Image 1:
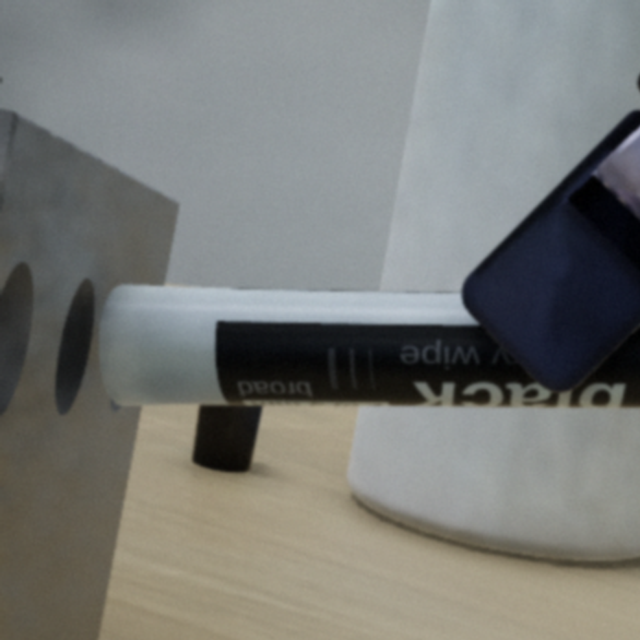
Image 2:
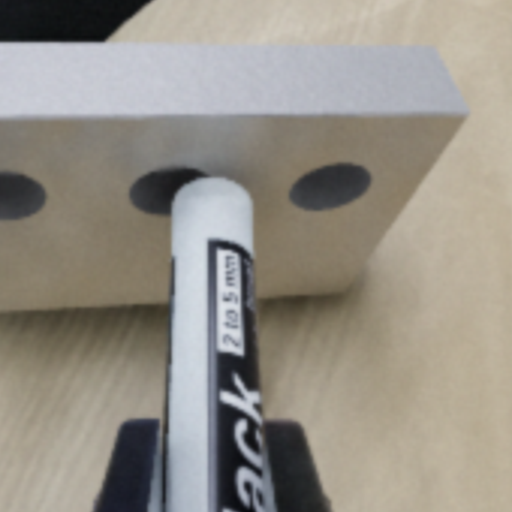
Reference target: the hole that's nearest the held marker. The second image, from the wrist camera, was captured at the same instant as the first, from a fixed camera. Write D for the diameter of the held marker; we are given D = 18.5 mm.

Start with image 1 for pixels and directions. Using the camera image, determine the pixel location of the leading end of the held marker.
(119,345)

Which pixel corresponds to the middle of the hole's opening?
(75,347)

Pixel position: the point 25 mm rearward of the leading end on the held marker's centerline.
(278,347)

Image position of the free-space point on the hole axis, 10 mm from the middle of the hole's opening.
(142,359)

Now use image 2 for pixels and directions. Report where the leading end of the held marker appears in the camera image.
(212,204)

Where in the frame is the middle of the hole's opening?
(172,192)

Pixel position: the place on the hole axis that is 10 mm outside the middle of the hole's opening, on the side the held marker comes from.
(176,228)

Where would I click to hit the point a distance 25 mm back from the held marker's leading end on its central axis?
(212,294)

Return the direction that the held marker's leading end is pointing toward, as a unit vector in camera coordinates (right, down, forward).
[0.04, -0.63, 0.78]

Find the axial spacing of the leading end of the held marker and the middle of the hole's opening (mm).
4.6

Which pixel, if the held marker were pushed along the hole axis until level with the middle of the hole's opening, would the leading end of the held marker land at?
(209,188)

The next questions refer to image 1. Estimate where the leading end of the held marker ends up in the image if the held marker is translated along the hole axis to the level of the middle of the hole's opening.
(89,339)

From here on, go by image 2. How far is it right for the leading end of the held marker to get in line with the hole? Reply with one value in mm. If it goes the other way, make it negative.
-9.0

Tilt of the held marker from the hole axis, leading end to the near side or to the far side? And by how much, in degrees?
12° to the far side

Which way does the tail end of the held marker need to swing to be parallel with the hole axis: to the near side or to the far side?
far side

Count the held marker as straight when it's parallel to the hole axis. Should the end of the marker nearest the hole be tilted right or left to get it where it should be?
left

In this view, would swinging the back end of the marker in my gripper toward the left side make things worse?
Yes
